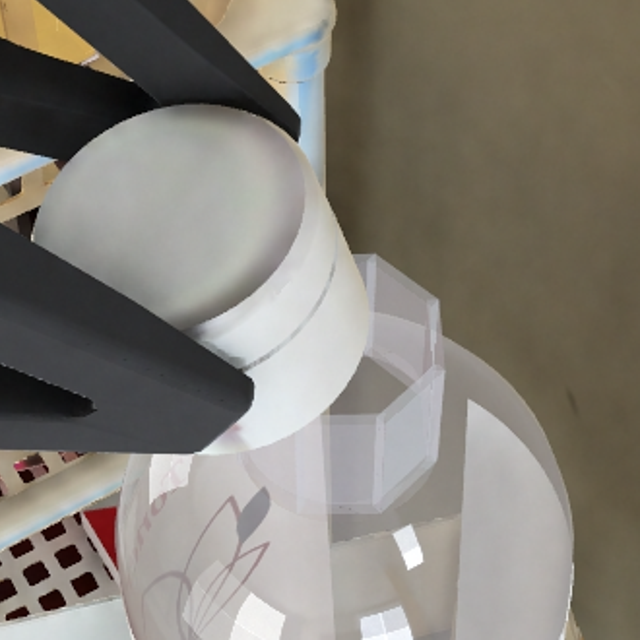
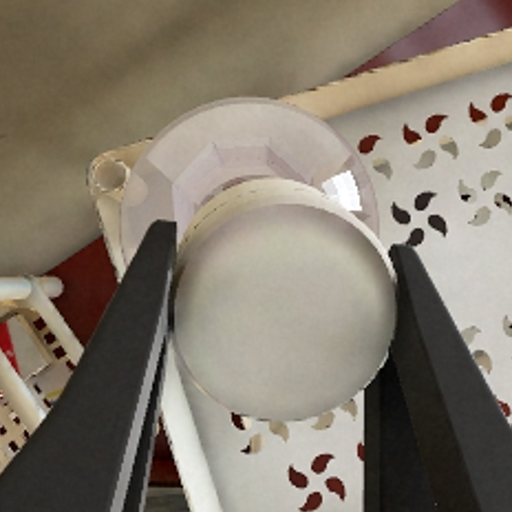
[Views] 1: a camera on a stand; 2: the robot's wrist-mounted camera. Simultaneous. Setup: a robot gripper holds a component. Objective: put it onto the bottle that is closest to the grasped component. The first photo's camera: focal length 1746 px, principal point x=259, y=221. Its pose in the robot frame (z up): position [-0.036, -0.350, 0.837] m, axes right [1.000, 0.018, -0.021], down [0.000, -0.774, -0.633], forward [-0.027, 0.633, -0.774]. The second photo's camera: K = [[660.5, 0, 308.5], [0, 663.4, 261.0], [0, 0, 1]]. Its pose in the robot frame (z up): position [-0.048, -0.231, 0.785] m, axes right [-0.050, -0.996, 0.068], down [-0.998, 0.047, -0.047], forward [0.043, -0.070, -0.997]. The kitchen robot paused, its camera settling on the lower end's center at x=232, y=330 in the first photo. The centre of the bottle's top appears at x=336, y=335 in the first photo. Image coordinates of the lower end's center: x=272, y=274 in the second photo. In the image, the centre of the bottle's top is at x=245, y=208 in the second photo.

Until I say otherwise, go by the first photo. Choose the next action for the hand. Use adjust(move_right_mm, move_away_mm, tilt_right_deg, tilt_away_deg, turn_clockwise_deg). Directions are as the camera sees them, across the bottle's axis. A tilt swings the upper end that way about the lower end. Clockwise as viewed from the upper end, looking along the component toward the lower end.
adjust(12.2, 3.9, 13, 3, 0)
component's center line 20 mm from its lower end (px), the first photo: x=184, y=231
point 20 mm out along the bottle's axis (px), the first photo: x=339, y=230
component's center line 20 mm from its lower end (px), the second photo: x=282, y=303
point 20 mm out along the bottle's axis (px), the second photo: x=241, y=191
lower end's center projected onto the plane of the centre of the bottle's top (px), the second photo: x=271, y=275
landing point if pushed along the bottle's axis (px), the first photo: x=234, y=364
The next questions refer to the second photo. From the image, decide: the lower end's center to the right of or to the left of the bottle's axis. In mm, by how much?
right, 5 mm
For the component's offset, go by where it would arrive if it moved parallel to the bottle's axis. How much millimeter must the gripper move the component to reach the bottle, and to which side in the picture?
5 mm to the left
